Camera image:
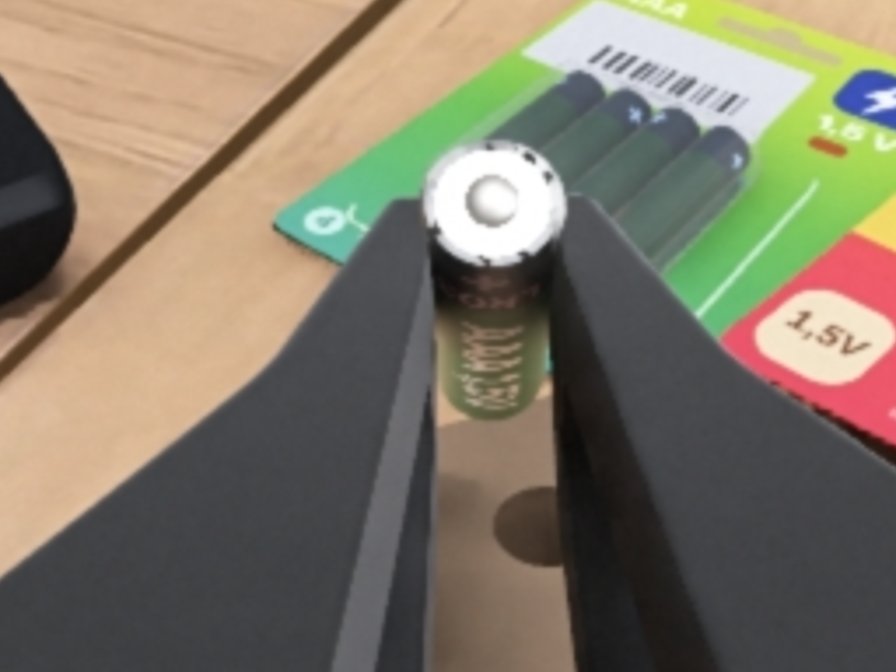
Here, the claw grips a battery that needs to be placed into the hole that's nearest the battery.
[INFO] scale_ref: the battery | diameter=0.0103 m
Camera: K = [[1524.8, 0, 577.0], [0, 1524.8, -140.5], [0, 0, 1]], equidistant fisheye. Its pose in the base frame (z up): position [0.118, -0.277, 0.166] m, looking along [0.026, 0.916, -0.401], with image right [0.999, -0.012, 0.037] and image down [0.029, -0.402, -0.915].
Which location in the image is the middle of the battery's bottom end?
(490, 371)
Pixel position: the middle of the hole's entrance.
(548, 525)
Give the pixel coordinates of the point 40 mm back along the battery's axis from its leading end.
(492, 220)
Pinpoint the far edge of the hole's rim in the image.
(548, 486)
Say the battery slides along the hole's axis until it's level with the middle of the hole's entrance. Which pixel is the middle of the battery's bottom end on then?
(490, 540)
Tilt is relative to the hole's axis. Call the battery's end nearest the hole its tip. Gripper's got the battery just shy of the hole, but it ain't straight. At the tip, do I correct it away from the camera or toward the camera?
Toward
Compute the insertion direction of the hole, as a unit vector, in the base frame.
[0.00, 0.00, -1.00]
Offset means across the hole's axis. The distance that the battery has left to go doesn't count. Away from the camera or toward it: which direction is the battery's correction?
Away from the camera.
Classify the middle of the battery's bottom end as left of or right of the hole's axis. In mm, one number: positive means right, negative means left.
-6.1
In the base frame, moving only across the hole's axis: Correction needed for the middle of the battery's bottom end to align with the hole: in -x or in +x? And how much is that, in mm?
+x, 6.1 mm
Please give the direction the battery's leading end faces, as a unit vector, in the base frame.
[-0.02, 0.52, -0.86]
